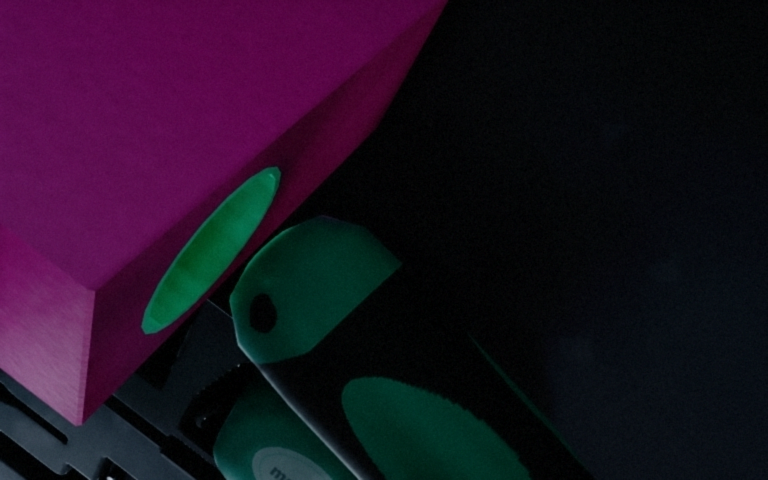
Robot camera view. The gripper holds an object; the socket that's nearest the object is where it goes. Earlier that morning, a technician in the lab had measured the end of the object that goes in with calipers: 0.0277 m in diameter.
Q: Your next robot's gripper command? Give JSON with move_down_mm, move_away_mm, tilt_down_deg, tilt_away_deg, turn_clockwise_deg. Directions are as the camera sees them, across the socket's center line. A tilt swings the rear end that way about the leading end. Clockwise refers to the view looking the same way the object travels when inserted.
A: {"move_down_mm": 5.1, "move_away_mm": -2.2, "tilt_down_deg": -10, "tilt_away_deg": 1, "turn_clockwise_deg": 0}
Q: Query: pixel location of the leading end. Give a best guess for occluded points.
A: (269, 249)
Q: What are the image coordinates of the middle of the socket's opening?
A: (216, 250)
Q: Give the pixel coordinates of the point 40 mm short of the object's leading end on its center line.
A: (443, 435)
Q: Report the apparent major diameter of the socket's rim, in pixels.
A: 192 px
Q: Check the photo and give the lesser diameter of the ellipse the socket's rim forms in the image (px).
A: 42 px
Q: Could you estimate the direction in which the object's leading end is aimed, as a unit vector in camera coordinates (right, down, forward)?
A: [-0.69, -0.72, 0.06]
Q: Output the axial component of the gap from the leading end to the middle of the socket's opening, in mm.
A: 6 mm
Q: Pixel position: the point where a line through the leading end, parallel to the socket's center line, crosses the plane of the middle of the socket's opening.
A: (238, 226)
